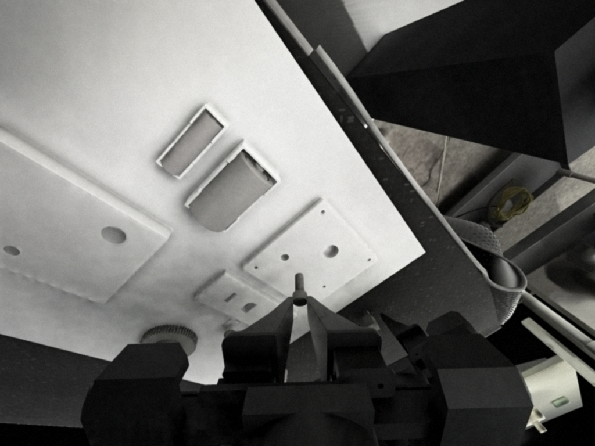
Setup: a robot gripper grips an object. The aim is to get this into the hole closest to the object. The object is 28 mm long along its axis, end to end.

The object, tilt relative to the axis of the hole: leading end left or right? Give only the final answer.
Right
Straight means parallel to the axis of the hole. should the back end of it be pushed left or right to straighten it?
right
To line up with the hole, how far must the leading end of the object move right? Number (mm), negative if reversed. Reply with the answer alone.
-10.1
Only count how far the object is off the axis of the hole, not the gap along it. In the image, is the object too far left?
No
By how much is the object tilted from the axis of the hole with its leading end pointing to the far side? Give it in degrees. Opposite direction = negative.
-3
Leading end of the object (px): (299, 275)
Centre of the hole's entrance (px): (284, 257)
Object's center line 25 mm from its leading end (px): (299, 298)
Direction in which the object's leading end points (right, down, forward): [-0.02, -0.58, 0.81]
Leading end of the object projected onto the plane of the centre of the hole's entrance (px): (294, 256)
